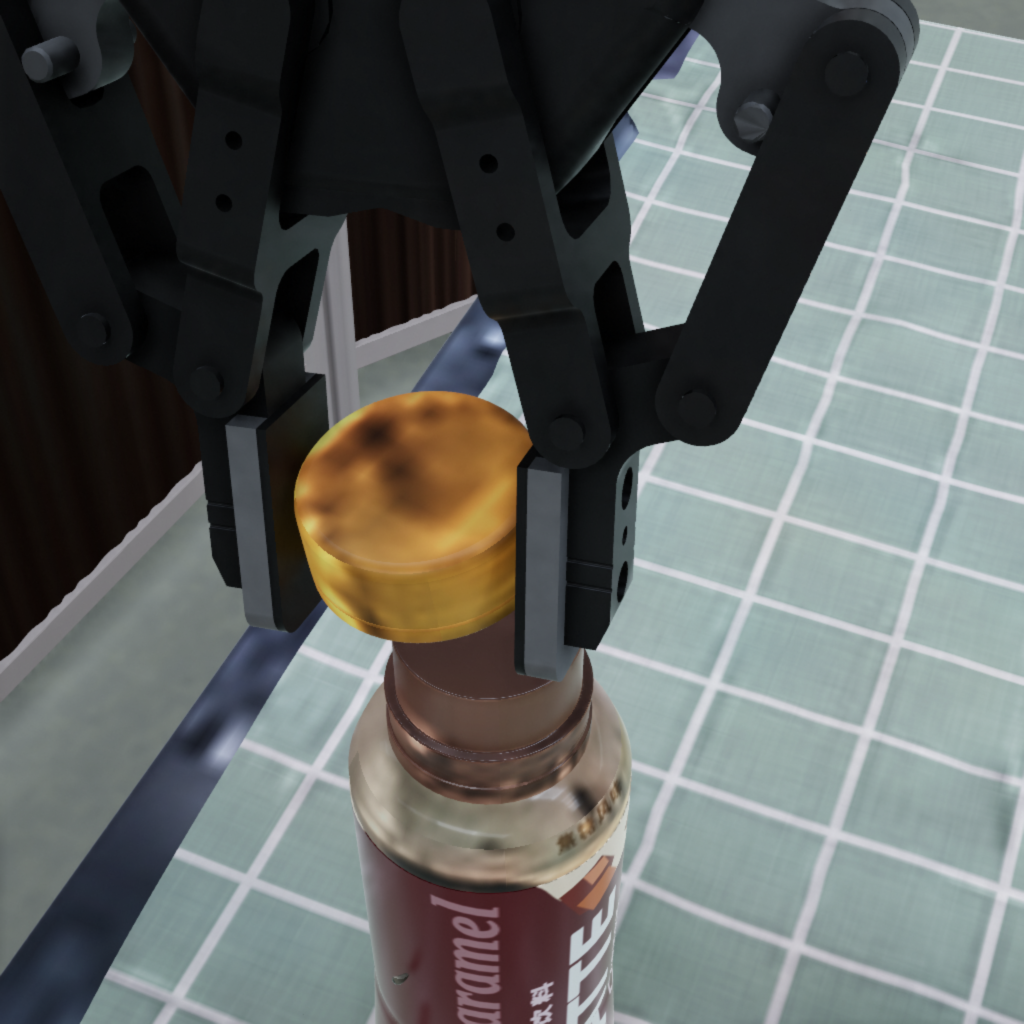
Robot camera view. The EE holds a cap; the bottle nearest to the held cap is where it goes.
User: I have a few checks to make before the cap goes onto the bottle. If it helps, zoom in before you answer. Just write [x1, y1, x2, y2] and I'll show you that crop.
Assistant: [190, 310, 740, 860]
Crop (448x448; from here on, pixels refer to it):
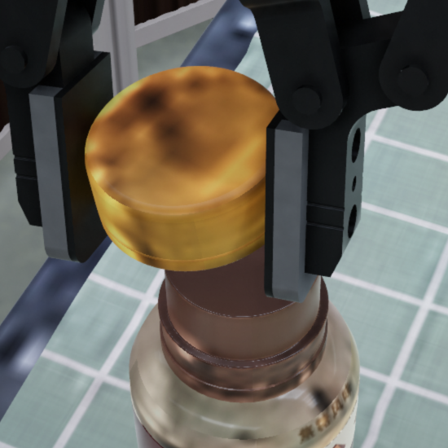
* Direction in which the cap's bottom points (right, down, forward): [0.11, 0.65, 0.75]

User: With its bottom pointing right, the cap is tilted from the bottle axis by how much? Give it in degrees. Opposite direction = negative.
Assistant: 7.3

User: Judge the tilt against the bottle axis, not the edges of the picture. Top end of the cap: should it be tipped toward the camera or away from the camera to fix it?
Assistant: away
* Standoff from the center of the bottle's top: 29.5 mm
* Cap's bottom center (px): [197, 190]
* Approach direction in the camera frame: [-0.01, 0.71, 0.70]
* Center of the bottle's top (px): [242, 255]
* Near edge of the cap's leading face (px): [198, 271]

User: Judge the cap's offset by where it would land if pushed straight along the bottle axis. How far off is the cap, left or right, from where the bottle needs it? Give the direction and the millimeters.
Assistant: 9.1 mm left
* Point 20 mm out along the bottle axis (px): [242, 191]

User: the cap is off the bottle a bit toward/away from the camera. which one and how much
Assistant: toward, 8.8 mm
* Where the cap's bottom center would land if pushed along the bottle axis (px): [201, 287]
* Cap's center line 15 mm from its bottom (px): [185, 140]
